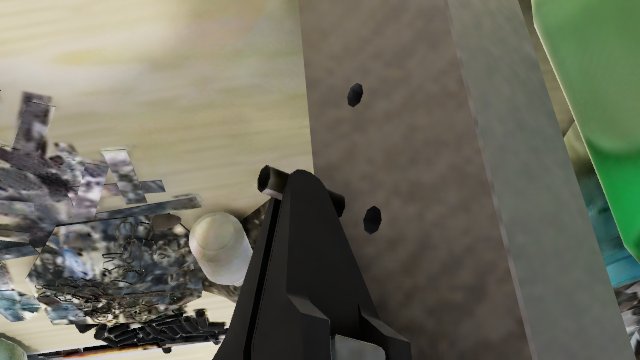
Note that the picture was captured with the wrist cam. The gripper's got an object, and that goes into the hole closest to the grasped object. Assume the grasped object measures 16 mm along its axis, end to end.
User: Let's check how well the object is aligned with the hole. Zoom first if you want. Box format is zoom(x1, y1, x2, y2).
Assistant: zoom(270, 90, 470, 290)
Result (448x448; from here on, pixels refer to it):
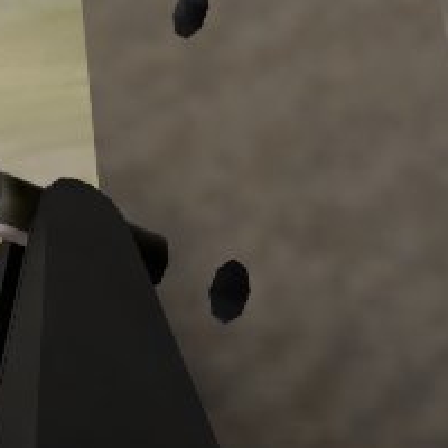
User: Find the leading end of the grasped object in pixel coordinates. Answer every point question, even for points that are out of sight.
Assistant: (152, 261)
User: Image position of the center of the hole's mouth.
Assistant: (229, 291)
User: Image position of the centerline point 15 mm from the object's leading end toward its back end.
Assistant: (1, 204)
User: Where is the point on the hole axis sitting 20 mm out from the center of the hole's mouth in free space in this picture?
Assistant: (54, 222)
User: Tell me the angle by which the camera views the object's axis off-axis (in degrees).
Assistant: 57 deg
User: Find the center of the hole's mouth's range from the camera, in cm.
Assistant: 14.3 cm
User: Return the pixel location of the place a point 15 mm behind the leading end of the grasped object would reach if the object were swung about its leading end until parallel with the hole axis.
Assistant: (10, 205)
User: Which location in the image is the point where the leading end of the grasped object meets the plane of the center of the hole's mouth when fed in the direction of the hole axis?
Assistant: (247, 298)
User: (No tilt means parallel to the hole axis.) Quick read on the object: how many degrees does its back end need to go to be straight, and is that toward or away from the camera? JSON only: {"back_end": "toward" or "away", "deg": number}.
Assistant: {"back_end": "toward", "deg": 5}
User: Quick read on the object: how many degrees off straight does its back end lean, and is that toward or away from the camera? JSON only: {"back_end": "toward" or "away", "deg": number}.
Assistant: {"back_end": "away", "deg": 5}
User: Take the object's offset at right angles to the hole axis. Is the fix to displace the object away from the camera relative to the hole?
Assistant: Yes
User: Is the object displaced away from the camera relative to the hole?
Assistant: No
